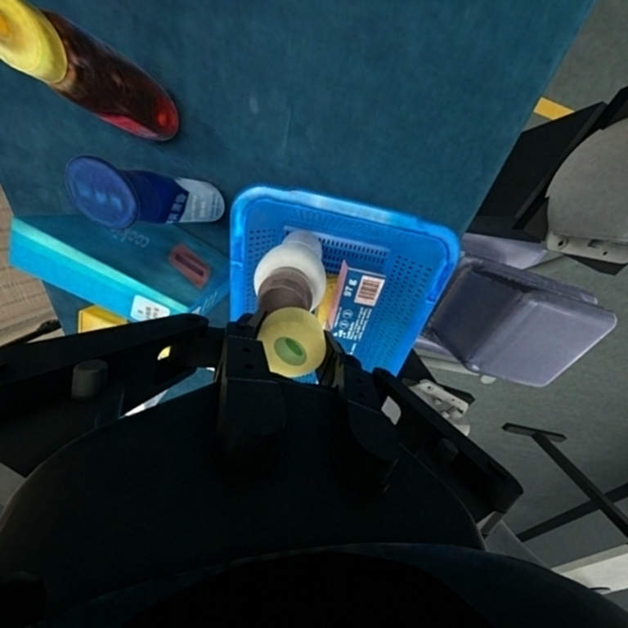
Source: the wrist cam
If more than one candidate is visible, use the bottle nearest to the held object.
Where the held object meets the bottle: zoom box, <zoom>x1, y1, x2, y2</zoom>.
<zoom>220, 250, 340, 370</zoom>
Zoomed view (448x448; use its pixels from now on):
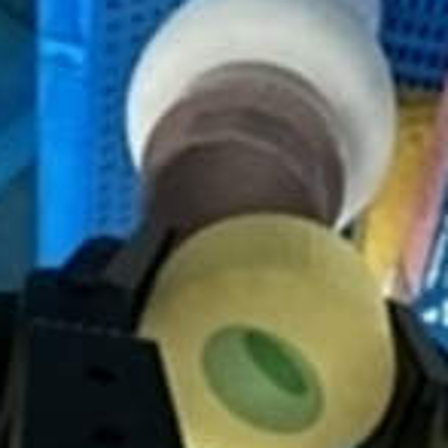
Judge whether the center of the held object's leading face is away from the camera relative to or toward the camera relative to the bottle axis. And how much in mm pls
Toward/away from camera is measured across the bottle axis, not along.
Away, 8 mm
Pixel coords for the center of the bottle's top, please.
(231, 220)
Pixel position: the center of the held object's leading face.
(270, 316)
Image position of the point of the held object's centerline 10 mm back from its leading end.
(267, 350)
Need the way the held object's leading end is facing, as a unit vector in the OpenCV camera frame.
[-0.04, -0.46, 0.89]
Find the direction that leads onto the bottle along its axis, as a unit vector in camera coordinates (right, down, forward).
[0.01, -0.46, 0.89]
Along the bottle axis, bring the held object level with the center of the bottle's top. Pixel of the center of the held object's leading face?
(279, 271)
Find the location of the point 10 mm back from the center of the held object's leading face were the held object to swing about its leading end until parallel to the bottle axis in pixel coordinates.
(263, 351)
